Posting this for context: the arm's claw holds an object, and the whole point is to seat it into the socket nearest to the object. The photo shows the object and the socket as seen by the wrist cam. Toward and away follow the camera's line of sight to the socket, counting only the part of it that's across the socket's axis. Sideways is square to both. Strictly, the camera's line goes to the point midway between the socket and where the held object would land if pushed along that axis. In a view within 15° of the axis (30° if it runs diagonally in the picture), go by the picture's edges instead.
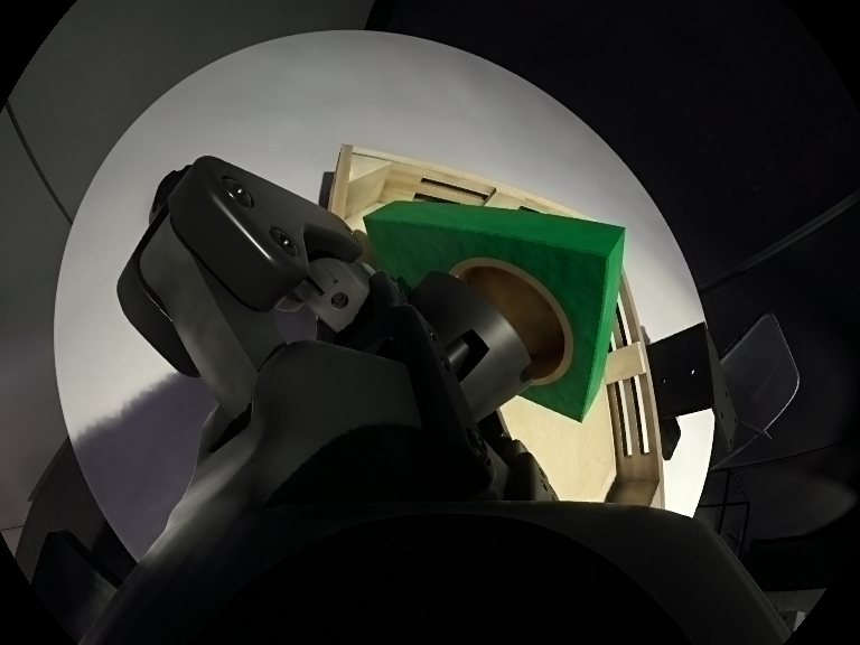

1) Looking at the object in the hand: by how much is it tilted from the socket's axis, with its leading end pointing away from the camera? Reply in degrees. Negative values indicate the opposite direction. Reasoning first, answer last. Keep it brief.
If it were straight, the object would be seen about 55° from end-on
It's seen about 69° from end-on
Its tail end leans 69 - 55 = 14° further from the camera, so its leading end points nearer to the camera
Final answer: -14

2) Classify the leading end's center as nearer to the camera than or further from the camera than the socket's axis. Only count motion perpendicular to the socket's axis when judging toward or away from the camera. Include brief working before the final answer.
Leading end at (473, 333), socket at (502, 327)
Gap along the axis ≈ 19.0 mm
Pushed straight in, it lands at (497, 308)
Its miss has a component of 10.7 px nearer to the camera
Scale that way ≈ 1.43 px/mm
Offset = 10.7 / 1.43 = 7.5 mm
Final answer: nearer

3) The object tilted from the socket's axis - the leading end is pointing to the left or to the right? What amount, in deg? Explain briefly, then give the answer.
Leading end at (473, 333)
10 mm back along its center line: (456, 349)
If it were straight, that would be at (458, 348)
The difference has a component of 1.0 px to the left
At about 2.52 px/mm, that's 1.0 / 2.52 = 0.4 mm
Its tail end leans asin(0.4 / 10) = 2° that way, so its leading end points to the right
Final answer: 2° right
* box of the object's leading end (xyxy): [421, 271, 533, 388]
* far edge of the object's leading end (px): (459, 351)
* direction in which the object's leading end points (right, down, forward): [0.72, -0.63, 0.29]
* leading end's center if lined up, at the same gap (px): (478, 353)
